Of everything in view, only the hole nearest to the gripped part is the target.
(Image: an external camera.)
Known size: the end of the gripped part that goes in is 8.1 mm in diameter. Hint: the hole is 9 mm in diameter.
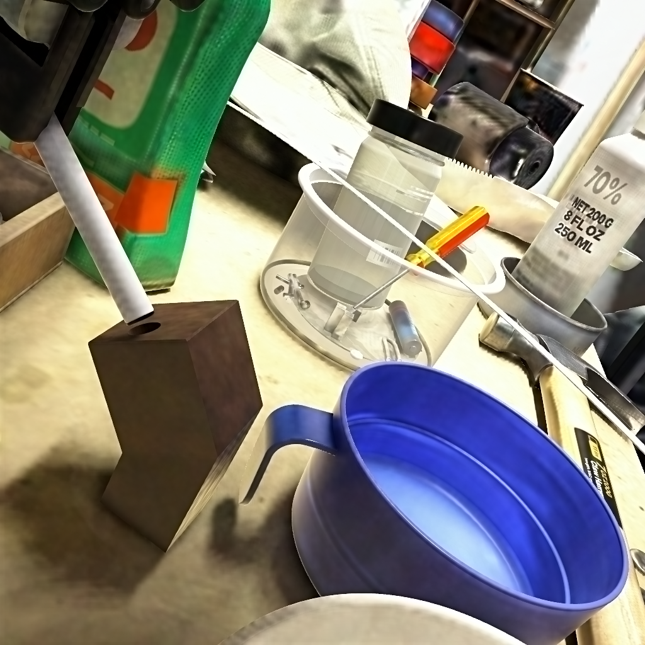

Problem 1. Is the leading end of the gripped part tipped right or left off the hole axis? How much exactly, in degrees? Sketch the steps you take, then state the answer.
Leading end at [141, 320]
30 mm back along its center line: [89, 217]
If it were straight, that would be at [110, 209]
The difference has a component of 22.5 px left
At about 4.05 px/mm, that's 22.5 / 4.05 = 5.6 mm
Its tail end leans asin(5.6 / 30) = 11° that way, so its leading end points right
So: 11 degrees right

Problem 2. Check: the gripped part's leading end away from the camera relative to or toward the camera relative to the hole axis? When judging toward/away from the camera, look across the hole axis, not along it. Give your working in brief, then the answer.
Leading end at [141, 320], hole at [144, 328]
Gap along the axis ≈ 3.8 mm
Pushed straight in, it lands at [145, 333]
Its miss has a component of 5.1 px toward the camera
Scale that way ≈ 1.1 px/mm
Offset = 5.1 / 1.1 = 4.6 mm
So: toward

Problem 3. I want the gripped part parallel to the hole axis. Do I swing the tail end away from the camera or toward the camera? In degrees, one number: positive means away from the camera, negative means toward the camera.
-16
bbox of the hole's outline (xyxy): [127, 322, 160, 335]
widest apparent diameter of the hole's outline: 34 px
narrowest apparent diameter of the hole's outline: 10 px
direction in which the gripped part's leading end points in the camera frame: [0.43, 0.90, 0.12]
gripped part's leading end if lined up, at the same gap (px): [140, 315]
